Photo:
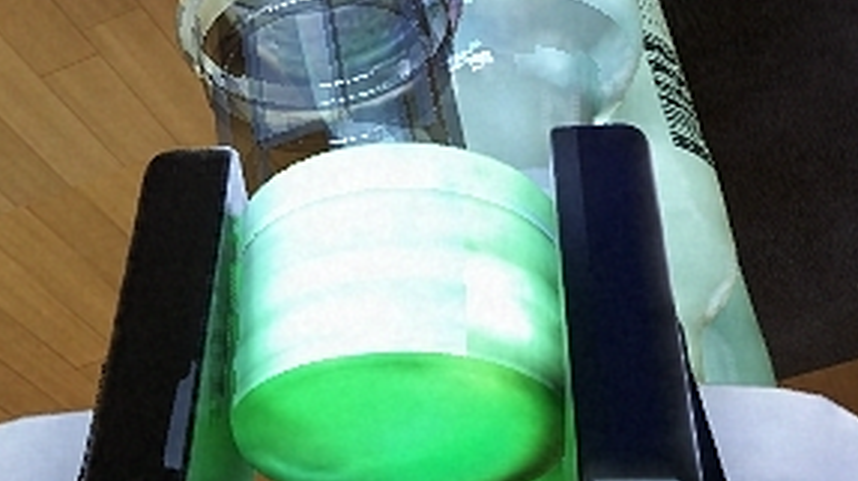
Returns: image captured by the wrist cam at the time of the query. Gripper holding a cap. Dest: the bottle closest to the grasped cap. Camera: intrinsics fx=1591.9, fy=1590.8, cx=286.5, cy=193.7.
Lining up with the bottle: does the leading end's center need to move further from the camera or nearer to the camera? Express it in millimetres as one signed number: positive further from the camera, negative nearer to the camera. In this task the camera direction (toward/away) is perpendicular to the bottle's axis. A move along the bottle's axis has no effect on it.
2.2
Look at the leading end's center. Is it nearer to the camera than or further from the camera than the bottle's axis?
nearer
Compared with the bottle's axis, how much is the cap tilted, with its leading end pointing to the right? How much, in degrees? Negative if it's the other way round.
8
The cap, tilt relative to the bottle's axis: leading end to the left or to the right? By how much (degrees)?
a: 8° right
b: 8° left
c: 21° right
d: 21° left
a
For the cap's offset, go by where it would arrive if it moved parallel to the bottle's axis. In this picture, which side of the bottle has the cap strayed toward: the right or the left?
It has strayed toward the right.
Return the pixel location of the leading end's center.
(399, 237)
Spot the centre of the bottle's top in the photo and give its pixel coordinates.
(347, 184)
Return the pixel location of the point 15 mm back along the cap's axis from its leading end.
(400, 407)
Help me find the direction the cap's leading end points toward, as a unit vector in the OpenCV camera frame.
[0.03, -0.82, 0.57]
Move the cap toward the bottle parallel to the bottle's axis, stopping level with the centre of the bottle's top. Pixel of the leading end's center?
(385, 162)
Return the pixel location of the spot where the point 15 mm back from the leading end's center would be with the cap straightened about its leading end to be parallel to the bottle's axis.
(430, 406)
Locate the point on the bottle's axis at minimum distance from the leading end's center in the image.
(359, 259)
